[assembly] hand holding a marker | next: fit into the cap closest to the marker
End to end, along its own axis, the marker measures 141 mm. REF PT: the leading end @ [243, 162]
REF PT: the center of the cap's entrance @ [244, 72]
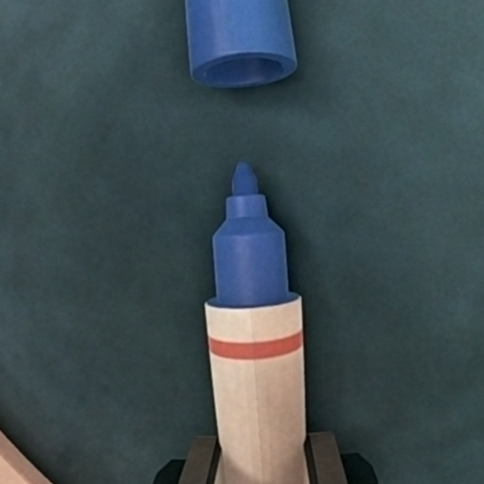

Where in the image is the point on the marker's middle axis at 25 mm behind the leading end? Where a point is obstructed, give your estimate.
[252, 295]
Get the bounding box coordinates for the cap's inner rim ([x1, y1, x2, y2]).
[204, 58, 282, 84]
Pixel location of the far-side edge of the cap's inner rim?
[244, 83]
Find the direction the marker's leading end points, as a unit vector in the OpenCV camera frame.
[-0.07, -0.98, -0.16]
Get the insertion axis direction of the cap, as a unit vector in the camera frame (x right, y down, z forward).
[-0.10, -0.97, -0.24]
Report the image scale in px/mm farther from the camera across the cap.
1.8
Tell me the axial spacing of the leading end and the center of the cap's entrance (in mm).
16.4
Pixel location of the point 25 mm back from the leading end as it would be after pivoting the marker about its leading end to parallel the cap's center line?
[255, 293]
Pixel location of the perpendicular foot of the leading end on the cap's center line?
[253, 158]
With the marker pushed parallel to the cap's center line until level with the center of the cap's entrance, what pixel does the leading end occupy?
[234, 79]
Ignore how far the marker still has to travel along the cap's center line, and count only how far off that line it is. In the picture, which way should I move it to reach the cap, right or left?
right
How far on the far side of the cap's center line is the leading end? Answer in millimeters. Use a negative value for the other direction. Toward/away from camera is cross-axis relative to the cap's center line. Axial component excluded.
3.7
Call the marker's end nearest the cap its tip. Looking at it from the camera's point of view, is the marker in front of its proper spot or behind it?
behind
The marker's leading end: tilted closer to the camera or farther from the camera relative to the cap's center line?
farther
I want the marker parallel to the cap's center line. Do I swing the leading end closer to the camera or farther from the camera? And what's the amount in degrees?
4 degrees closer
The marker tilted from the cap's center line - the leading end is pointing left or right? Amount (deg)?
1 degree right
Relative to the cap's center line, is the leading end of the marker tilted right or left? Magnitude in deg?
1 degree right
